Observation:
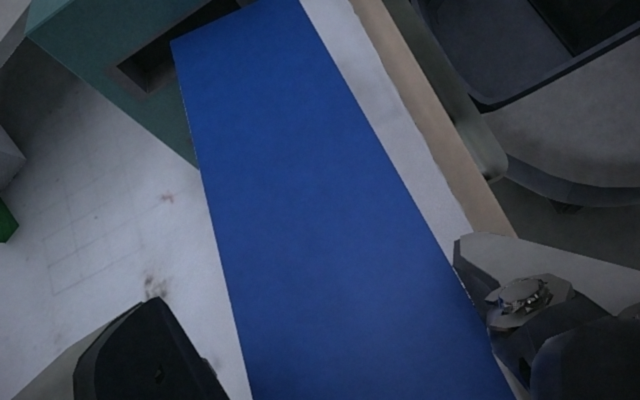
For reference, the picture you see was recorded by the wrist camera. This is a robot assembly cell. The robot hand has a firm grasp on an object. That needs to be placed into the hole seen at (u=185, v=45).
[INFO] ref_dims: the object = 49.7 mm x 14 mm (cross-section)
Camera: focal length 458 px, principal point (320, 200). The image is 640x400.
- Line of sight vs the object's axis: 33°
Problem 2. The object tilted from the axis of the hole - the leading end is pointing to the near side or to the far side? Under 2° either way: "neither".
neither
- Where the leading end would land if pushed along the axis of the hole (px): (236, 26)
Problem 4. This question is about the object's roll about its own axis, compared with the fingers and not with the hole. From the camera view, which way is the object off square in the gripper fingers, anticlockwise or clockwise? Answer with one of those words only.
clockwise
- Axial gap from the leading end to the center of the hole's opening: 1.9 mm
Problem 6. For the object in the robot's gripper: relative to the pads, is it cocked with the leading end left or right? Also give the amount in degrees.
Left, 1°
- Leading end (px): (237, 28)
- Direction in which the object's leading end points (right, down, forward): [-0.32, -0.76, 0.57]
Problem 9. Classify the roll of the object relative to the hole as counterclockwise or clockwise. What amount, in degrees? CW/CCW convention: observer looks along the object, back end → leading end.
Clockwise, 11°
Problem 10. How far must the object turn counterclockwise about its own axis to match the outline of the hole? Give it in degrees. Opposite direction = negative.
11
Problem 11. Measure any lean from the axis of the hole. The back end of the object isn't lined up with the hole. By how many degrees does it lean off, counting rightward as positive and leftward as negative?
+3°
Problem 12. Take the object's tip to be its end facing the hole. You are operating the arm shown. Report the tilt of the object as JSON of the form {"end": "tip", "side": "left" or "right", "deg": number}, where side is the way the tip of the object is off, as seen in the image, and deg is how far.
{"end": "tip", "side": "left", "deg": 3}
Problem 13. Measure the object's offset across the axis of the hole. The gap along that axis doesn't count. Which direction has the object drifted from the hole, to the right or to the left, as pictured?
It has drifted to the right.
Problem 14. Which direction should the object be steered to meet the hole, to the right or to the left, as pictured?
It should be steered to the left.
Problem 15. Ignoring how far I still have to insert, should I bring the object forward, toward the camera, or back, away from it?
I should bring it back.
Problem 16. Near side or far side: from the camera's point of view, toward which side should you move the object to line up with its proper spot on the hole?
Far side
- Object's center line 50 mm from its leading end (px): (270, 113)
